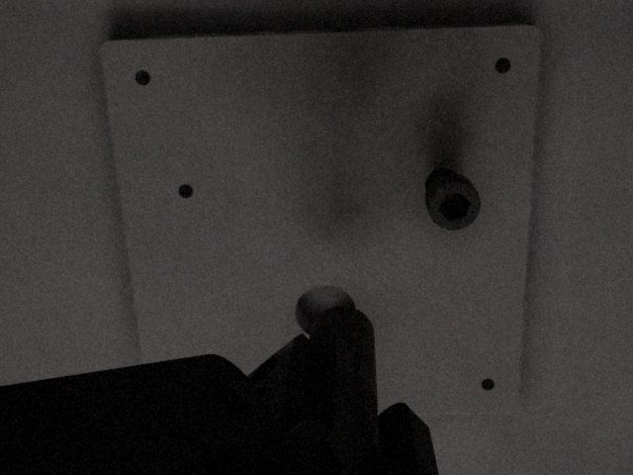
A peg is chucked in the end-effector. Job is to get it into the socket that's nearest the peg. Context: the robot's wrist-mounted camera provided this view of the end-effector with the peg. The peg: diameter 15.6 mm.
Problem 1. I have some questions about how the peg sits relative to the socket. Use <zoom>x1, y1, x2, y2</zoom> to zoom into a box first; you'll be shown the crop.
<zoom>210, 190, 430, 410</zoom>
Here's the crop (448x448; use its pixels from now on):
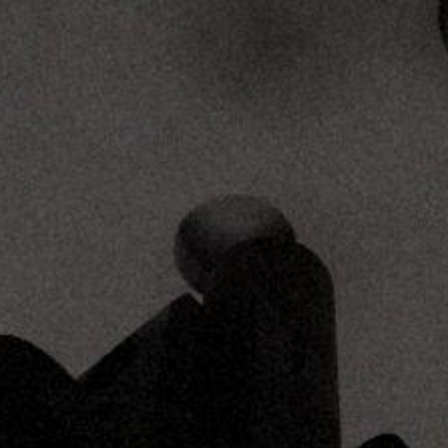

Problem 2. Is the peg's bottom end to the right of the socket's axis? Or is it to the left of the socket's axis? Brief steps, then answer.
Leading end at (269, 293), socket at (235, 250)
Gap along the axis ≈ 25.6 mm
Pushed straight in, it lands at (270, 206)
Its miss has a component of 32.9 px right
Scale that way ≈ 7.3 px/mm
Offset = 32.9 / 7.3 = 4.5 mm
Final answer: Right

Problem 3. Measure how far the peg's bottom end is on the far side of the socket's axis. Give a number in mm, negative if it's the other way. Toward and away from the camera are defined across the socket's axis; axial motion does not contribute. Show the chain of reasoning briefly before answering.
Leading end at (269, 293), socket at (235, 250)
Gap along the axis ≈ 25.6 mm
Pushed straight in, it lands at (270, 206)
Its miss has a component of 45.2 px to the near side
Scale that way ≈ 6.68 px/mm
Offset = 45.2 / 6.68 = 6.8 mm
Final answer: -6.8

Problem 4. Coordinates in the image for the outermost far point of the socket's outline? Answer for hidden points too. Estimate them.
(233, 305)

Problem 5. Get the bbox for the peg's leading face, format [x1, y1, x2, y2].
[204, 234, 333, 350]

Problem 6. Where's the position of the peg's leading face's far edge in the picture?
(266, 350)

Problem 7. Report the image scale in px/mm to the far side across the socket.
6.6

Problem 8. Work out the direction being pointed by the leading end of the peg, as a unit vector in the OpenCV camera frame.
[0.05, -0.35, 0.93]

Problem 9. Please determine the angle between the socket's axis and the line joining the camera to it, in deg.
26°

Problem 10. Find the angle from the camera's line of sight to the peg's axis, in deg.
28°

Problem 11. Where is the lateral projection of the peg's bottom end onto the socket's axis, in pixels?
(230, 342)

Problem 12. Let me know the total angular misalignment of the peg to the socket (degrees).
1°
